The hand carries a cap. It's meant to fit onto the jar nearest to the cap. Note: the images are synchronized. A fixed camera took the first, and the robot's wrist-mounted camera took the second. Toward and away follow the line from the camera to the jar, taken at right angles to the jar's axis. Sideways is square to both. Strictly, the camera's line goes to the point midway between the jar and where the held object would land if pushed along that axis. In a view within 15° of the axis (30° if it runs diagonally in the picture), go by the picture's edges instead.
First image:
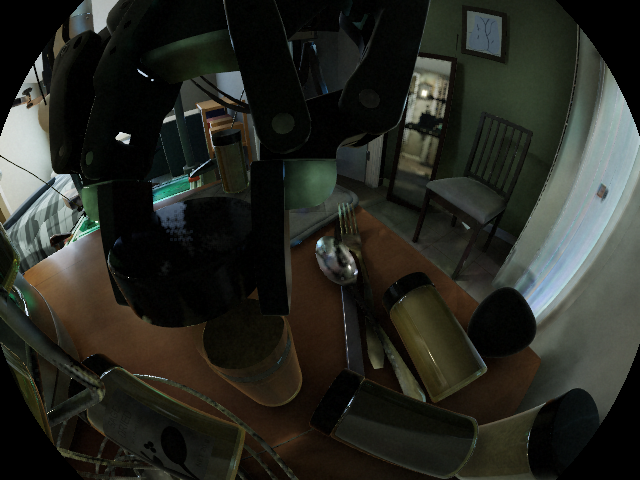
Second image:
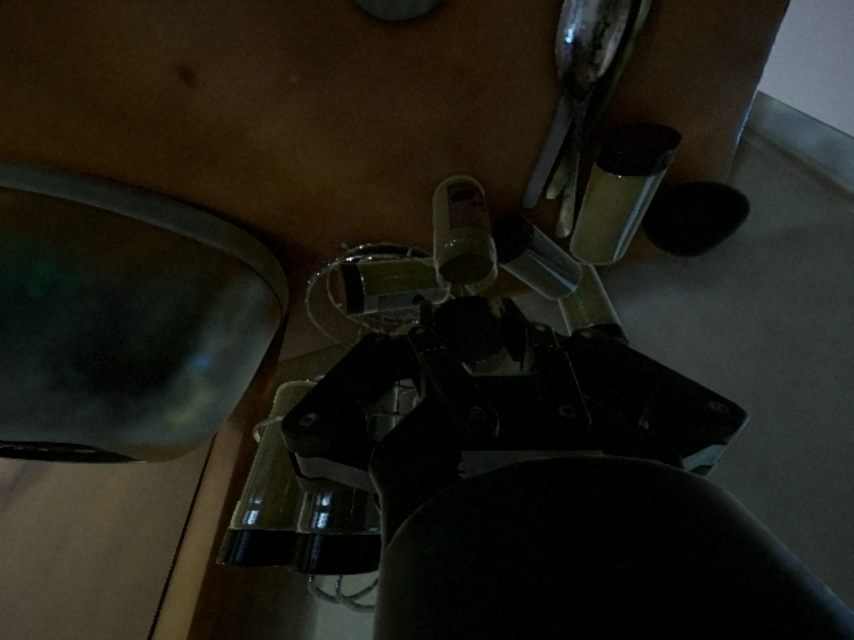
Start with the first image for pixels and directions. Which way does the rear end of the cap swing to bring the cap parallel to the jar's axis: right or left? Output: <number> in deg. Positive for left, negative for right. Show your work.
Leading end at [193, 268]
10 mm back along its center line: [183, 238]
If it were straight, that would be at [180, 242]
The difference has a component of 4.3 px right
At about 3.62 px/mm, that's 4.3 / 3.62 = 1.2 mm
Its rear end leans asin(1.2 / 10) = 7° that way, so its leading end points left
Final answer: 7
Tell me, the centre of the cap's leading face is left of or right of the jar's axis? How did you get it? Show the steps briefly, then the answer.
Leading end at [193, 268], jar at [241, 332]
Gap along the axis ≈ 45.0 mm
Pushed straight on, it lands at [235, 337]
Its miss has a component of 7.8 px left
Scale that way ≈ 2.21 px/mm
Offset = 7.8 / 2.21 = 3.5 mm
Final answer: left
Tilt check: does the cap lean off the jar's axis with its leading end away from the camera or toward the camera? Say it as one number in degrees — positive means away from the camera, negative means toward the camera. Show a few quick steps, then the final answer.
Leading end at [193, 268]
10 mm back along its center line: [183, 238]
If it were straight, that would be at [180, 242]
The difference has a component of 2.7 px away from the camera
At about 2.07 px/mm, that's 2.7 / 2.07 = 1.3 mm
Its rear end leans asin(1.3 / 10) = 7° that way, so its leading end points toward the camera
Final answer: -7
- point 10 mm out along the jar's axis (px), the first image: [235, 321]
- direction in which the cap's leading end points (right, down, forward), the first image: [-0.01, 0.86, 0.52]
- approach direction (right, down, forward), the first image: [0.00, 0.75, 0.66]
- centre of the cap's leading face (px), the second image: [466, 323]
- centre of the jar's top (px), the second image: [465, 266]
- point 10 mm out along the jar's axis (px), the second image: [466, 277]
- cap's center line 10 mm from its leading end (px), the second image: [468, 336]
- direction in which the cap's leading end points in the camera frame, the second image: [-0.02, -0.71, 0.70]
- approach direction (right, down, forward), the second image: [0.00, -0.82, 0.57]
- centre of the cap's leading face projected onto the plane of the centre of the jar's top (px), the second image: [461, 269]
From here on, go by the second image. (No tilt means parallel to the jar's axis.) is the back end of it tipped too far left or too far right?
right
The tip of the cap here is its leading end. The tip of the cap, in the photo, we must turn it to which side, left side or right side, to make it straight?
right
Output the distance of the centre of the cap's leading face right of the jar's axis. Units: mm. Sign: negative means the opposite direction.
-3.0
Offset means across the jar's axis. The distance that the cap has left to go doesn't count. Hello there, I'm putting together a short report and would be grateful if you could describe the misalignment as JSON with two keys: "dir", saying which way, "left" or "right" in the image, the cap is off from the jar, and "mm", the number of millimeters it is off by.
{"dir": "left", "mm": 3.0}
